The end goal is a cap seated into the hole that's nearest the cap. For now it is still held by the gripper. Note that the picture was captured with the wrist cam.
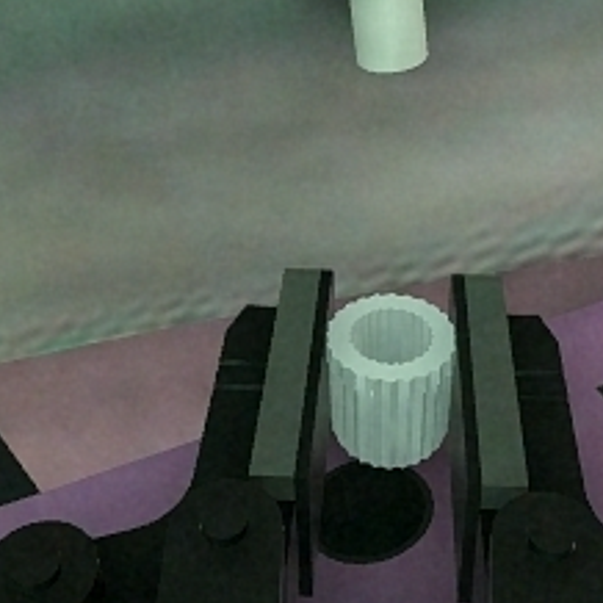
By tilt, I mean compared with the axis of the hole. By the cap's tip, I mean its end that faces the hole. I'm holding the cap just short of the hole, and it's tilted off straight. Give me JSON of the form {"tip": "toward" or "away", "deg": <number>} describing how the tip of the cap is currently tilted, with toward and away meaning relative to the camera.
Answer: {"tip": "away", "deg": 4}
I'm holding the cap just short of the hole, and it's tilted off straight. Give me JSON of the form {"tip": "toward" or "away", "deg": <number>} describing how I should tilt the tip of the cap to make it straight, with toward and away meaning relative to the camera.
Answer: {"tip": "toward", "deg": 4}
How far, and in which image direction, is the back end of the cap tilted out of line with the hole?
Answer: 7° to the right
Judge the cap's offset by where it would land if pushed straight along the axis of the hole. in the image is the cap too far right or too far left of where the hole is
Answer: too far right
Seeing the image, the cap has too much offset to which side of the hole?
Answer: The right
